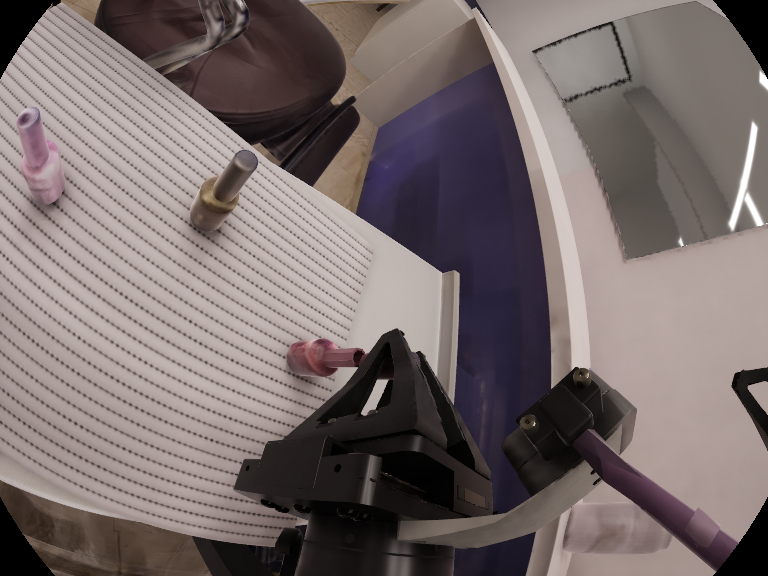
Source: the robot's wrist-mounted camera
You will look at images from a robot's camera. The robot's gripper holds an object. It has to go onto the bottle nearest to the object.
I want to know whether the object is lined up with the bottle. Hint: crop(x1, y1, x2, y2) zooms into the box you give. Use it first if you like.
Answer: crop(310, 320, 410, 420)
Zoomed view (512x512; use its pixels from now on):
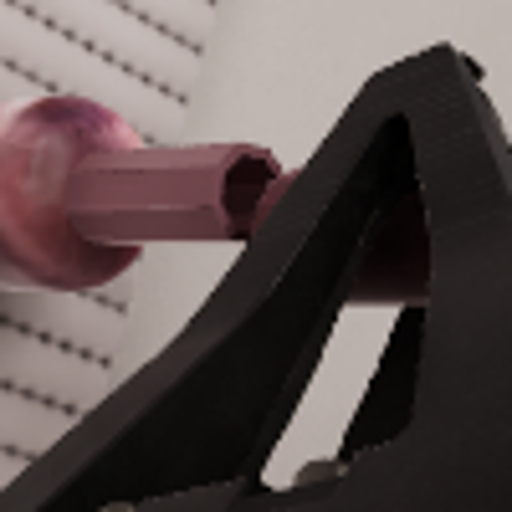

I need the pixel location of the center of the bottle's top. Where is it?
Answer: (251, 193)

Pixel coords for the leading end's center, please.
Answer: (297, 237)

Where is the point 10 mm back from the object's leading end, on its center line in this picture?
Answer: (360, 236)

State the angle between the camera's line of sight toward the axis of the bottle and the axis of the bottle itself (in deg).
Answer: 41

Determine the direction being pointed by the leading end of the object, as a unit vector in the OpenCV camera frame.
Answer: [-0.73, 0.19, 0.66]

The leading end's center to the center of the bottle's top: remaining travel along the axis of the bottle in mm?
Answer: 4.3 mm

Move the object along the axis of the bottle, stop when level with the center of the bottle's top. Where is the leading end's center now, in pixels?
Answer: (273, 237)

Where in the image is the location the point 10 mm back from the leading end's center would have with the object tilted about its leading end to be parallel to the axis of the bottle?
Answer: (359, 236)

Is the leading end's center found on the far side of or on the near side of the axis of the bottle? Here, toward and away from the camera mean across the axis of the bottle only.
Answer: far side

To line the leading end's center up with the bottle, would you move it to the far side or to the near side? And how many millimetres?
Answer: 3.3 mm to the near side

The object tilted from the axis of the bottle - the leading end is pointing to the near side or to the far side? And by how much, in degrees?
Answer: 1° to the near side

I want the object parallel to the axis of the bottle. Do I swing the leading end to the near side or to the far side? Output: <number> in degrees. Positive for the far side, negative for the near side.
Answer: 1

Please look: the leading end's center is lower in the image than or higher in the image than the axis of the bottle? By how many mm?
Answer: 5.2 mm lower

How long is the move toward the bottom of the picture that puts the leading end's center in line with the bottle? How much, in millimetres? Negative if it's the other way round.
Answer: -5.2
